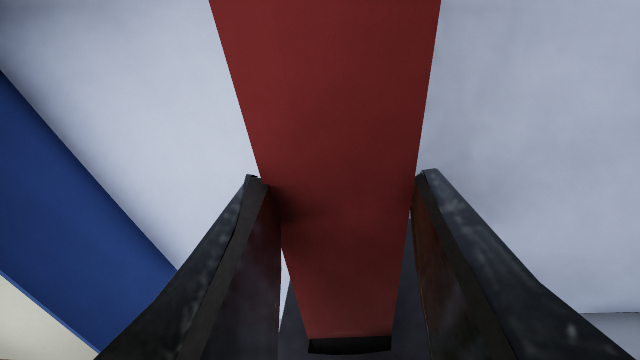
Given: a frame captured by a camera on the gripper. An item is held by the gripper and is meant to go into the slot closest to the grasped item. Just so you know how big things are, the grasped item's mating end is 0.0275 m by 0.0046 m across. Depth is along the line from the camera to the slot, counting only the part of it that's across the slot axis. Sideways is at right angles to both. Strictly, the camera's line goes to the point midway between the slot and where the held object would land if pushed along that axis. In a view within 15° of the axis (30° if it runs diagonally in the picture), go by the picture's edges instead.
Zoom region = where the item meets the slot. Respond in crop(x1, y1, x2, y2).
crop(160, 10, 510, 360)
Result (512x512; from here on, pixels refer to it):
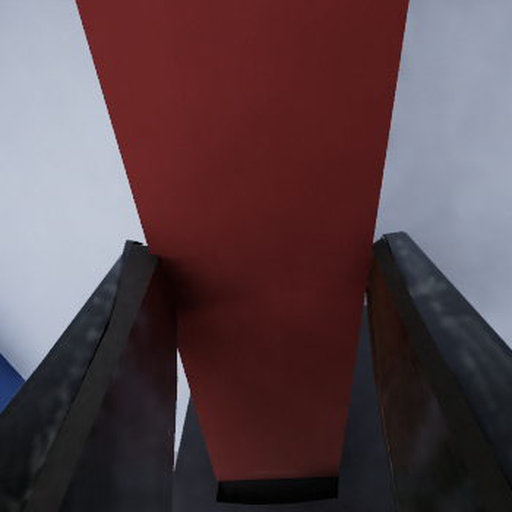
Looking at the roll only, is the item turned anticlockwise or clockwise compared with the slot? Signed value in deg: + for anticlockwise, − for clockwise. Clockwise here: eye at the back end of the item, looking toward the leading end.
+6
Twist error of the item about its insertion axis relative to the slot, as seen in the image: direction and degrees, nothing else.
counterclockwise 6°
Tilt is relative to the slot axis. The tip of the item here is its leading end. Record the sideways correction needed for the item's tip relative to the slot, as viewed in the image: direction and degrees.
Right, 7°
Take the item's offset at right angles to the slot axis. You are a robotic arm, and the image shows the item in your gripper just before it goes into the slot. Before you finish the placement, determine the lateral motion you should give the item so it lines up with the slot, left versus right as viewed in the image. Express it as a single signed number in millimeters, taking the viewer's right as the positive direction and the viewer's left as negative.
-2.2 mm
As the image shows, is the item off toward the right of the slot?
Yes
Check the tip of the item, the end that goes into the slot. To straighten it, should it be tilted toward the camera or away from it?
Toward the camera
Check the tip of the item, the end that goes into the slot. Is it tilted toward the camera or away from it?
Away from it
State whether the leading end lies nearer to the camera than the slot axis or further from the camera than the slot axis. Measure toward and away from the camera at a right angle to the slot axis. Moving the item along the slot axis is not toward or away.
nearer
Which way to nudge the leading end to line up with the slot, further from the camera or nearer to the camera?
further
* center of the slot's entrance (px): [276, 491]
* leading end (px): [276, 470]
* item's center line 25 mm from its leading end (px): [272, 427]
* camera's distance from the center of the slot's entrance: 17.5 cm
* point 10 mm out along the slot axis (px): [264, 468]
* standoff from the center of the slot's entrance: 0.0085 m
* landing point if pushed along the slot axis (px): [286, 489]
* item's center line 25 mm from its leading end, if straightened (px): [245, 405]
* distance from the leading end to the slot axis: 0.0023 m
